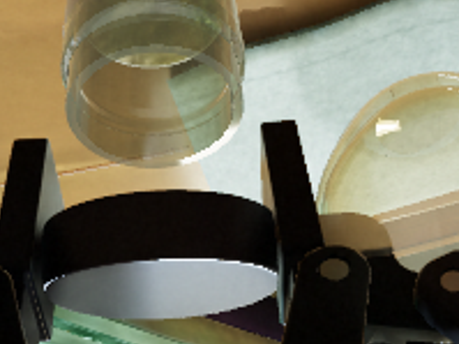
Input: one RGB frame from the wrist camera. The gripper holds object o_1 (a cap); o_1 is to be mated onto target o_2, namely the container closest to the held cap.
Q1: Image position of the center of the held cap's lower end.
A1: (159, 232)

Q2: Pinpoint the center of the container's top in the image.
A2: (154, 111)

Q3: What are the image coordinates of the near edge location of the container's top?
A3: (152, 44)

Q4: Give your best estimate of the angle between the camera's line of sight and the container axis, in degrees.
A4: 46.2

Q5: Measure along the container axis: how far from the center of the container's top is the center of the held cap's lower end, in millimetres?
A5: 32.1 mm

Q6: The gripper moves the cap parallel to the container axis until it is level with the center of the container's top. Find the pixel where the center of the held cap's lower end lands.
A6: (155, 110)

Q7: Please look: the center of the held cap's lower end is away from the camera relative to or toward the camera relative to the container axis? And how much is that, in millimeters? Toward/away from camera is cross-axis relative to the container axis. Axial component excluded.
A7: 0.1 mm toward

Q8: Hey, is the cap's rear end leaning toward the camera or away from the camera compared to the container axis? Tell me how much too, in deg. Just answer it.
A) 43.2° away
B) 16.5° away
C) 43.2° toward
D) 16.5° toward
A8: B

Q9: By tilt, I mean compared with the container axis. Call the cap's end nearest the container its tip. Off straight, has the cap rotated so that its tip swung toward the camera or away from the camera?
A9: Toward the camera

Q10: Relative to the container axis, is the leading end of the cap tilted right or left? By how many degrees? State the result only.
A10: 0.9° left
